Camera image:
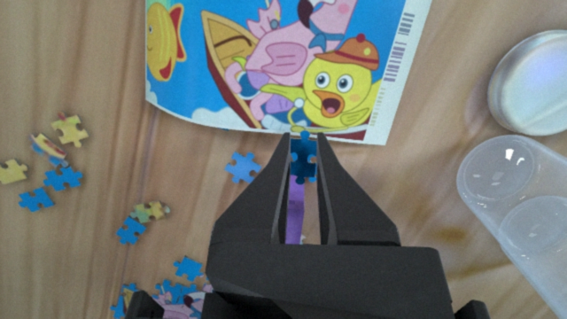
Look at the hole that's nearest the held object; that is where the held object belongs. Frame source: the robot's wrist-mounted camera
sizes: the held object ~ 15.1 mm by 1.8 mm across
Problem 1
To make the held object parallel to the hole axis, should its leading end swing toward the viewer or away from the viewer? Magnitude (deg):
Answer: 9° away

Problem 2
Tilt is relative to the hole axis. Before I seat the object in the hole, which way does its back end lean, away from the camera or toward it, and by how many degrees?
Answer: Away from the camera, by 9 degrees.
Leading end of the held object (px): [299, 184]
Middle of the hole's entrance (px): [279, 201]
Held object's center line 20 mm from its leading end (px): [303, 148]
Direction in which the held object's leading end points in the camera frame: [-0.09, 0.96, 0.27]
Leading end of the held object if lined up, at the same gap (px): [281, 182]
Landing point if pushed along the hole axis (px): [297, 203]
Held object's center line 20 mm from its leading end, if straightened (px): [304, 150]
